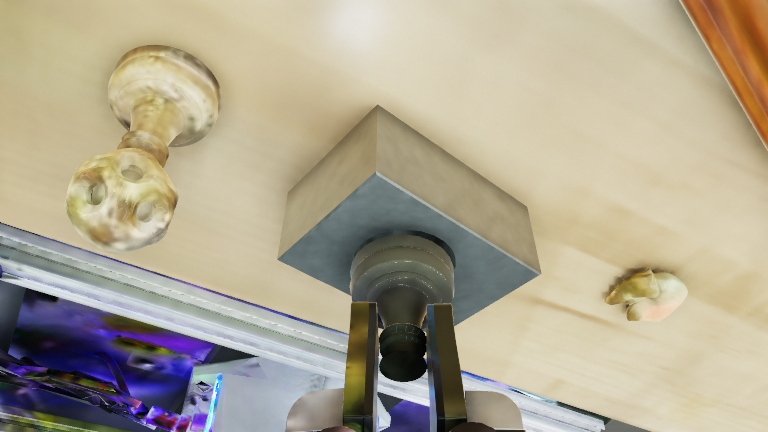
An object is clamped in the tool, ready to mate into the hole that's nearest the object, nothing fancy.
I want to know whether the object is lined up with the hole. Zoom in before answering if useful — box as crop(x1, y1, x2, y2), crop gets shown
crop(290, 170, 550, 430)
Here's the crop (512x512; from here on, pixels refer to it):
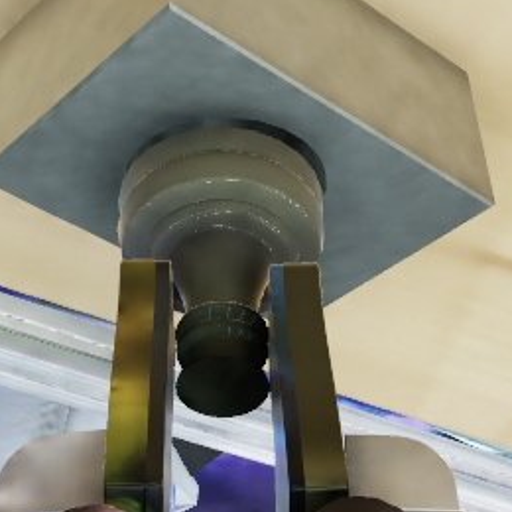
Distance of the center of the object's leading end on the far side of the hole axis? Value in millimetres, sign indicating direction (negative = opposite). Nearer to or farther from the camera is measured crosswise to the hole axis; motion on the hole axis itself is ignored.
-4.6
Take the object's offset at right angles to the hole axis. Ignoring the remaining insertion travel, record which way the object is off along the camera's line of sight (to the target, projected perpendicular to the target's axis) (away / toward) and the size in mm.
Toward, 4.6 mm
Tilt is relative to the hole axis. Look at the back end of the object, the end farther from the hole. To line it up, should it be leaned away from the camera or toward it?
Away
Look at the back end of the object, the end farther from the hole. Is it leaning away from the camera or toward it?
Toward it
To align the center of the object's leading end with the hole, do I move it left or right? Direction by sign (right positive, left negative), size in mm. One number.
0.6
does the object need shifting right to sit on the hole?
yes
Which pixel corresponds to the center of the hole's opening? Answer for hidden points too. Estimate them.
(224, 186)
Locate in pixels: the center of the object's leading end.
(220, 205)
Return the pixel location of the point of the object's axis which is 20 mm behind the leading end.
(221, 304)
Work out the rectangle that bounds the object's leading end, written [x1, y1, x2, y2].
[118, 126, 322, 276]
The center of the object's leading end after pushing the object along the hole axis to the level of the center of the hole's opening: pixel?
(219, 167)
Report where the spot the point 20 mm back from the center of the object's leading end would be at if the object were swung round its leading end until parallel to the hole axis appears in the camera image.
(222, 317)
